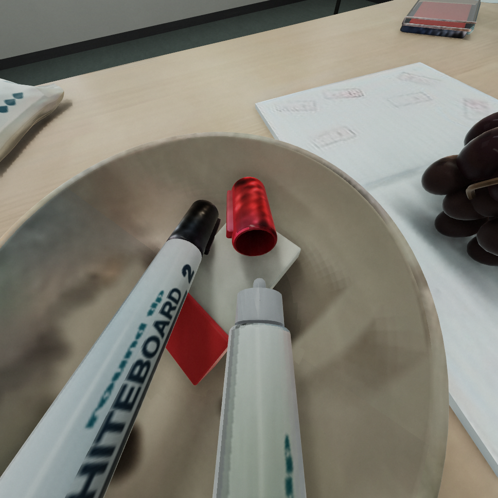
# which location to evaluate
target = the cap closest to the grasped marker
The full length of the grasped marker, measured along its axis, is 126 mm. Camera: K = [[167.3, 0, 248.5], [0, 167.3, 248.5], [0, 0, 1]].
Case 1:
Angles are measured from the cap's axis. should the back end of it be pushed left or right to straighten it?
right
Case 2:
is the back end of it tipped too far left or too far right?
left
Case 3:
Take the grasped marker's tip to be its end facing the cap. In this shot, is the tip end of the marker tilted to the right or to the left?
It's tilted to the right.
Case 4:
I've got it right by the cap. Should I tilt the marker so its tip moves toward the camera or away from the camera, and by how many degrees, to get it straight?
Tip away from the camera, 2°
